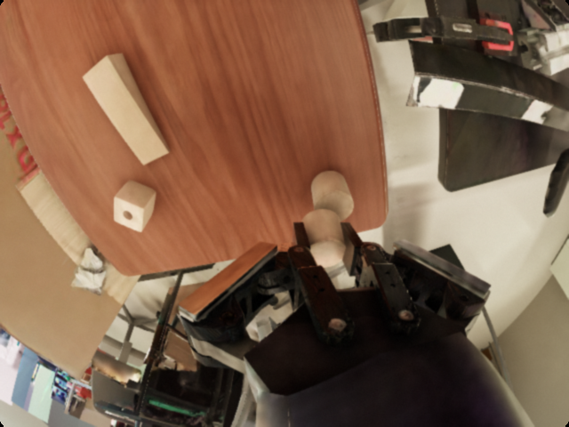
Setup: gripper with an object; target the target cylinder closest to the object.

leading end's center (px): (320, 223)
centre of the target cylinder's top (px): (334, 208)
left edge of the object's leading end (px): (300, 228)
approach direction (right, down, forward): [0.00, -0.61, 0.79]
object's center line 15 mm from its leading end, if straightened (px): (322, 237)
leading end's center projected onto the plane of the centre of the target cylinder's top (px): (319, 220)
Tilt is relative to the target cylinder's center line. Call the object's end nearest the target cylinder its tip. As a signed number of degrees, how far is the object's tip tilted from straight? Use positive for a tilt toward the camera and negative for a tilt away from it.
+4°
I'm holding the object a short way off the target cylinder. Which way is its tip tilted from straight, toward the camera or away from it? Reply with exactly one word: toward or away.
toward
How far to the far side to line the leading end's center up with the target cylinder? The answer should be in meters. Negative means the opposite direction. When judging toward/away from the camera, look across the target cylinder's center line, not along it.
-0.009
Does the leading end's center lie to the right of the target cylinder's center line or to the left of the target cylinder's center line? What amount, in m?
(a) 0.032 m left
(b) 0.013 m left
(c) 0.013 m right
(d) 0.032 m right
b
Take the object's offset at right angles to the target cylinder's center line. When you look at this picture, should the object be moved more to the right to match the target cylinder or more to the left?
right
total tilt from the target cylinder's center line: 4°
